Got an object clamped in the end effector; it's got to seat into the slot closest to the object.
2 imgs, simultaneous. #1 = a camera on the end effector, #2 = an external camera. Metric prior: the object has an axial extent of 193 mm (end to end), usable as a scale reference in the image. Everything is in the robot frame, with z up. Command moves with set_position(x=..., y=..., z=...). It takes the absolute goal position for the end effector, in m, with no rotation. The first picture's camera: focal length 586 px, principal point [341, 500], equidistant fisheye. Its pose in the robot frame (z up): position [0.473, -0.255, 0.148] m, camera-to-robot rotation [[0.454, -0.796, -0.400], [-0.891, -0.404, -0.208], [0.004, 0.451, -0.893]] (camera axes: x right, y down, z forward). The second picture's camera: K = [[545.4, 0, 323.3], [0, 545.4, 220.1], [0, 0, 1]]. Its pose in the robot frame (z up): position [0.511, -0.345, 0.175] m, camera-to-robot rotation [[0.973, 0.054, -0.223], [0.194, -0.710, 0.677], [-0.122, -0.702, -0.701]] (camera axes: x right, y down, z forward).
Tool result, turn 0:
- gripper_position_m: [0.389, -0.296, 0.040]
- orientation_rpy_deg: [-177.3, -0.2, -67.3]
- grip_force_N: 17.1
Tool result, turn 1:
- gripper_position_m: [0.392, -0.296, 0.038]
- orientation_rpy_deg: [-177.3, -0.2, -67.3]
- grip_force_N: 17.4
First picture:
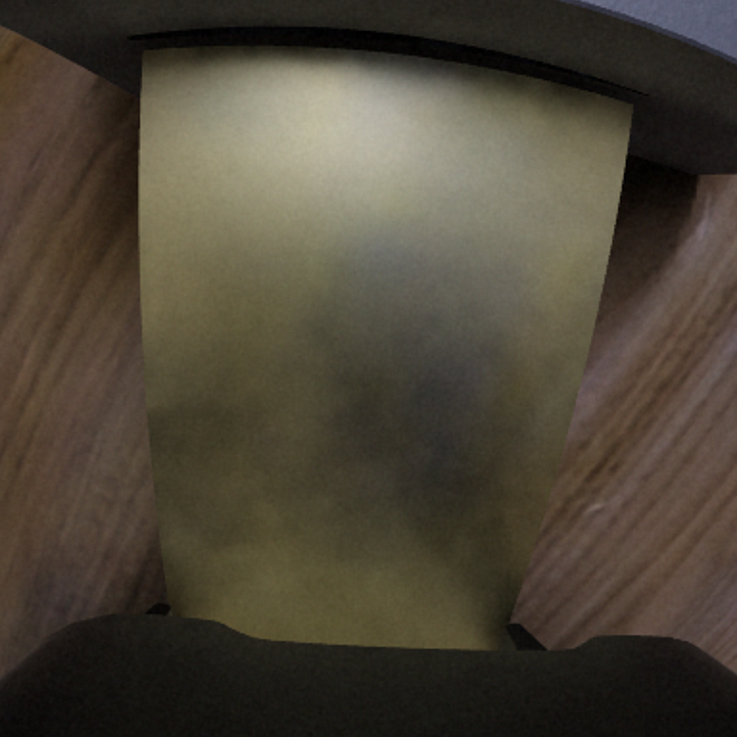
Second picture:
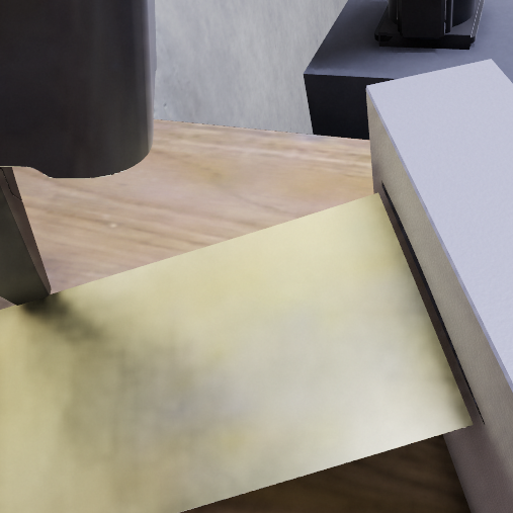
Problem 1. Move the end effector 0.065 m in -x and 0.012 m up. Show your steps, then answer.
Now at [0.392, -0.296, 0.038]
Move by [-0.065, 0.000, 0.012]
x: 0.392 - 0.065 = 0.327
y: -0.296 + 0.000 = -0.296
z: 0.038 + 0.012 = 0.050
So: set_position(x=0.327, y=-0.296, z=0.050)
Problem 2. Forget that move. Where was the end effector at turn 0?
[0.389, -0.296, 0.040]
